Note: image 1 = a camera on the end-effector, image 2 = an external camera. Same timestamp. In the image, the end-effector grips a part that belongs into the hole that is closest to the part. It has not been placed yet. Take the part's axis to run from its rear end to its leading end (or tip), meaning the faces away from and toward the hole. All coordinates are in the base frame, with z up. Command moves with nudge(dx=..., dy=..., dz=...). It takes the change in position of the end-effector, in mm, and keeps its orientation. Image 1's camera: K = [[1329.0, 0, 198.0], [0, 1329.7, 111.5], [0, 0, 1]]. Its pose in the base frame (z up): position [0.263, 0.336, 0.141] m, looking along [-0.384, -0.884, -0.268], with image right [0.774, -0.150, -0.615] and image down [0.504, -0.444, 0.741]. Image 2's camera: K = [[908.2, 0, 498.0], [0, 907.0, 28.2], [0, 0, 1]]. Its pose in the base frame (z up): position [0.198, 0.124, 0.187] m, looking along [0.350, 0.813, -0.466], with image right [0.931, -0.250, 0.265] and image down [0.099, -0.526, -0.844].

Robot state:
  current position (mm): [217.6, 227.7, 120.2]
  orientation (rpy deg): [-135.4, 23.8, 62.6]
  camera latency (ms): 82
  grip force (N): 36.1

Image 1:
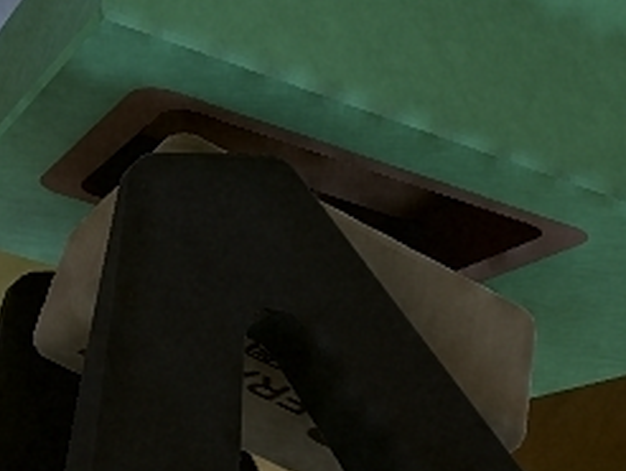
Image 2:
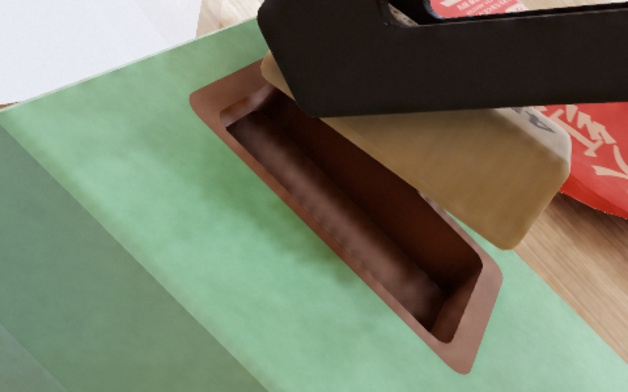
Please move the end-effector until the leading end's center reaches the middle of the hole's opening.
nudge(dx=-4.0, dy=-2.9, dz=-6.0)
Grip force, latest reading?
36.1 N
